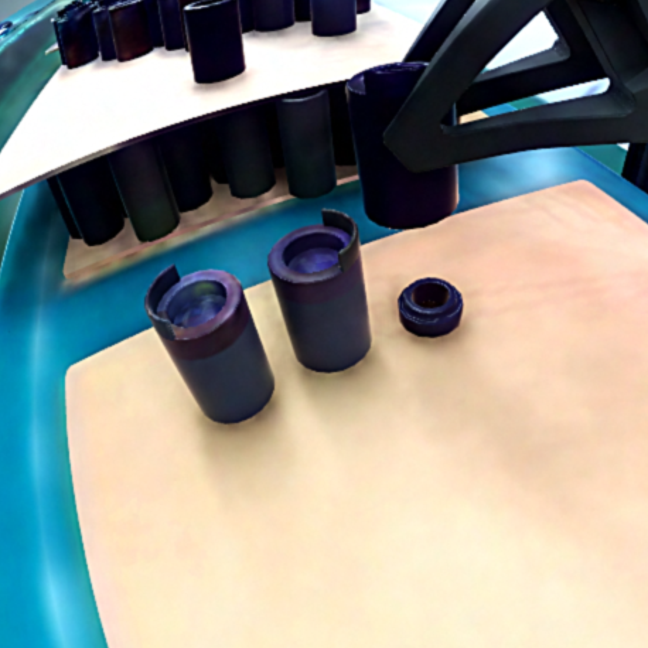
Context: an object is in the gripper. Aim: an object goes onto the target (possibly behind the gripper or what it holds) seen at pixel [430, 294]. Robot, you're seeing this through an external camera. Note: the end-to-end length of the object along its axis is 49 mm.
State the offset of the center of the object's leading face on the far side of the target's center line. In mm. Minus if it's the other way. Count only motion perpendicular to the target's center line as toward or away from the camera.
-0.9
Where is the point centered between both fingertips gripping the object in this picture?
(393, 135)
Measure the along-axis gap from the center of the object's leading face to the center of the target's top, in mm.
41.1 mm
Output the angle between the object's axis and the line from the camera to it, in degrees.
58°
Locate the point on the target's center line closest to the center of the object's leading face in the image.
(429, 201)
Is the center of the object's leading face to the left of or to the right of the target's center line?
Left
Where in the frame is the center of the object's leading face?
(411, 203)
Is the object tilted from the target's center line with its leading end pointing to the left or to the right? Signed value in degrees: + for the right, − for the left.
+4
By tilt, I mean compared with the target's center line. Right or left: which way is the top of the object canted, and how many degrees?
Left, 4 degrees
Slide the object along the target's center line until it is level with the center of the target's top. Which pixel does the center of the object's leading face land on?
(414, 296)
